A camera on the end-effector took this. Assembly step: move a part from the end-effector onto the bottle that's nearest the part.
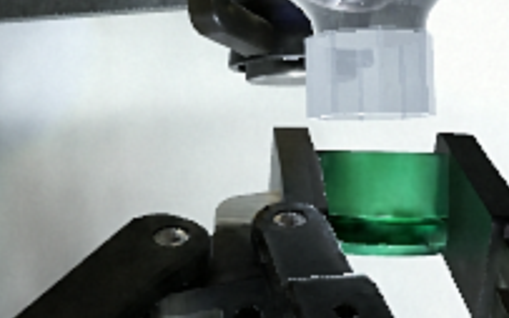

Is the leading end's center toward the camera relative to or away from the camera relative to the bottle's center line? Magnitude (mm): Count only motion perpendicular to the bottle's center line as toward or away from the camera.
Unclear from this view: somewhere between 16.0 mm toward and 13.0 mm away. I'd look again from closer, or from another side.

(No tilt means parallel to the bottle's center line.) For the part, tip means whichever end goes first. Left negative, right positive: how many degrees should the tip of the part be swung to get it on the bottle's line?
-2°

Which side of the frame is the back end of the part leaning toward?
Left

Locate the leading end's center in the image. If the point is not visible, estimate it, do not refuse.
(372, 151)

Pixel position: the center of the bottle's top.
(371, 117)

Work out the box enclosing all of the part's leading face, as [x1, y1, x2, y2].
[298, 149, 449, 153]

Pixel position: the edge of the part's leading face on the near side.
(372, 150)

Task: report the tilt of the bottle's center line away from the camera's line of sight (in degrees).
86°

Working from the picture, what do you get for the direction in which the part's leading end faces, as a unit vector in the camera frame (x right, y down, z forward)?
[0.02, -1.00, 0.08]

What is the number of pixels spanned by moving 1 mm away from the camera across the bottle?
0.4

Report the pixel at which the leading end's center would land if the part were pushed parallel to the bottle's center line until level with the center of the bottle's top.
(371, 120)

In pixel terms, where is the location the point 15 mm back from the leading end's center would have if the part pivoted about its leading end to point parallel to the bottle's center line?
(375, 224)
